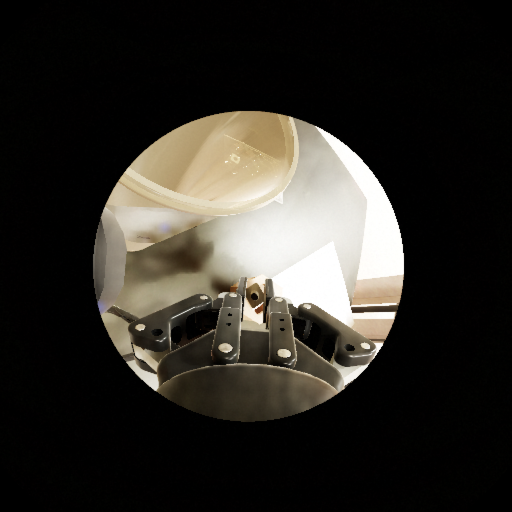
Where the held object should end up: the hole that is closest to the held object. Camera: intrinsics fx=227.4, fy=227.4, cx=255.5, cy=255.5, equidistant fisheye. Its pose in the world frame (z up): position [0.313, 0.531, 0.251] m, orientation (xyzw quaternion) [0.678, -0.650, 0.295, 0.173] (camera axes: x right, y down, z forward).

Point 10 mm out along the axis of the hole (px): (262, 299)
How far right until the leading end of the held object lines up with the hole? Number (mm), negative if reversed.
6.9
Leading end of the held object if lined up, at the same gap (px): (261, 299)
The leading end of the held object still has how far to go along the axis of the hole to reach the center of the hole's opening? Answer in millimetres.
Can't tell exactly when looking along the axis: roughly 0 to 12 mm. A look from the side would settle it.
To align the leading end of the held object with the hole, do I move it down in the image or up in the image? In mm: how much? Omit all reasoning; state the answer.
Down, 0.8 mm
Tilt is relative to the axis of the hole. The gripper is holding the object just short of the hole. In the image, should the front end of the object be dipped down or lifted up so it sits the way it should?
up
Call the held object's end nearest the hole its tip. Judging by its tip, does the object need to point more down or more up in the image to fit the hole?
up
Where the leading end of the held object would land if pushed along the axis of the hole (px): (253, 298)
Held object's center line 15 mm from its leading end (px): (254, 295)
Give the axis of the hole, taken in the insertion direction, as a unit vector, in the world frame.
[0.00, -0.54, -0.84]
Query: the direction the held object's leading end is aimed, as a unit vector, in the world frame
[-0.16, -0.58, -0.80]
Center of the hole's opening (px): (260, 299)
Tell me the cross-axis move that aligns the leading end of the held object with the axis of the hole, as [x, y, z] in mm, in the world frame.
[-1.0, -5.8, 3.7]
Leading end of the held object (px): (254, 298)
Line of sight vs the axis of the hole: 7°
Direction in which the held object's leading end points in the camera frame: [-0.04, 0.33, 0.94]
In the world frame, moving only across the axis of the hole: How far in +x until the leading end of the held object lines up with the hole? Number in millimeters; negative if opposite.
-1.0
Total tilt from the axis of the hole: 10°
